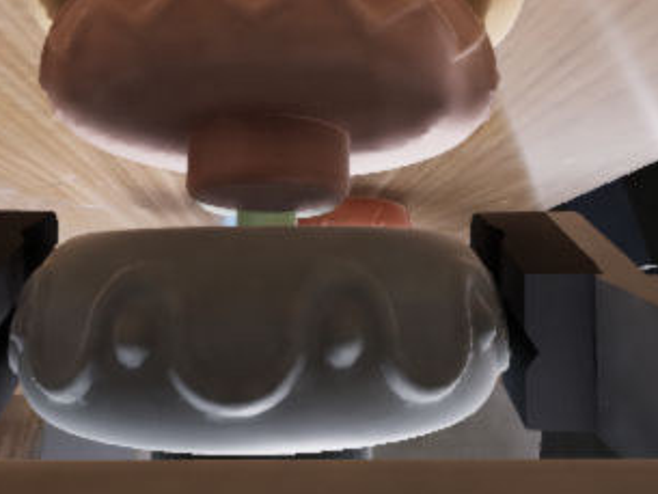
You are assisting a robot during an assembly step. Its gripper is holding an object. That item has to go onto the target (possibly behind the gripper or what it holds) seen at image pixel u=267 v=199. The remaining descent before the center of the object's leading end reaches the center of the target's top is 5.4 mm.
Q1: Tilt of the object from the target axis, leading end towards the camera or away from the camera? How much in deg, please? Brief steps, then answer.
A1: If it were straight, the object would be seen about 83° from end-on
It's seen about 88° from end-on
Its tail end leans 88 - 83 = 5° away from the camera, so its leading end points towards the camera
Answer: 5 degrees towards
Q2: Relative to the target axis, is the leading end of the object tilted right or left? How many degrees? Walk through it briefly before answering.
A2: Leading end at (263, 235)
20 mm back along its center line: (262, 426)
If it were straight, that would be at (258, 429)
The difference has a component of 3.8 px right
At about 8.28 px/mm, that's 3.8 / 8.28 = 0.5 mm
Its tail end leans asin(0.5 / 20) = 1° that way, so its leading end points left
Answer: 1 degree left
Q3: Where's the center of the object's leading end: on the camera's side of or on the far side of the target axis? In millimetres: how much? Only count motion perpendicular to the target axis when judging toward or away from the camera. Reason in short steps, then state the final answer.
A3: Leading end at (263, 235), target at (267, 199)
Gap along the axis ≈ 5.4 mm
Pushed straight on, it lands at (265, 192)
Its miss has a component of 6.5 px towards the camera
Scale that way ≈ 1.37 px/mm
Offset = 6.5 / 1.37 = 4.7 mm
Answer: 4.7 mm to the camera's side
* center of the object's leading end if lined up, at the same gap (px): (266, 239)
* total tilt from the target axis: 6 degrees
